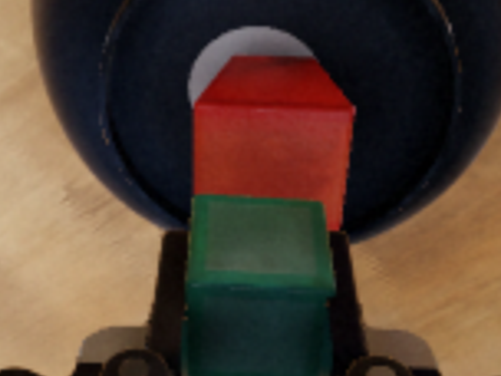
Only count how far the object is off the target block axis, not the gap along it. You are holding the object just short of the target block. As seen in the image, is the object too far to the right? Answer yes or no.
No

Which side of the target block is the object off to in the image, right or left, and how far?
Left, 3.8 mm

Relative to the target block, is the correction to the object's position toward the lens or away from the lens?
Away from the lens

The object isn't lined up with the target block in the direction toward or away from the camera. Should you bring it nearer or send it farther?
Farther
